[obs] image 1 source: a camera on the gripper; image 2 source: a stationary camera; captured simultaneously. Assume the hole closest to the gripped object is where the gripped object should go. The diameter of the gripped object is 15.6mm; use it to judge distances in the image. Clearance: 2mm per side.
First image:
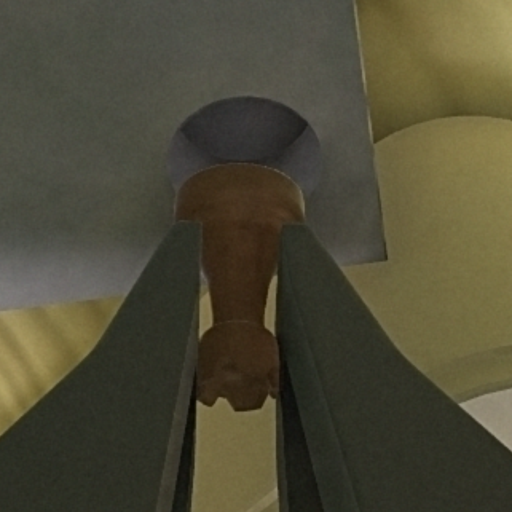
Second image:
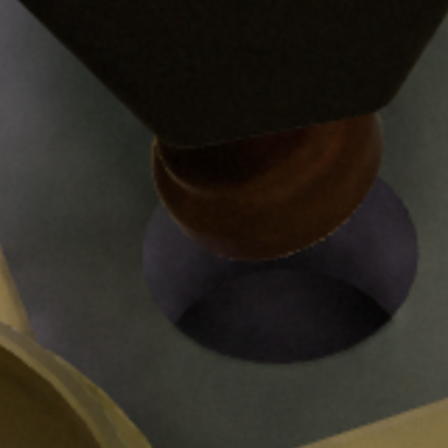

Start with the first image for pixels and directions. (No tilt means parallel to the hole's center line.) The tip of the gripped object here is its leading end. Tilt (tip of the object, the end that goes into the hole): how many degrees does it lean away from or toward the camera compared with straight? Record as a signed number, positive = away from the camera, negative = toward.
-19°
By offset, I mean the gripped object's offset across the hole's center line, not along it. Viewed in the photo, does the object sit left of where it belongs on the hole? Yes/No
Yes
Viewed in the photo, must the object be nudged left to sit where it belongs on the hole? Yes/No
No
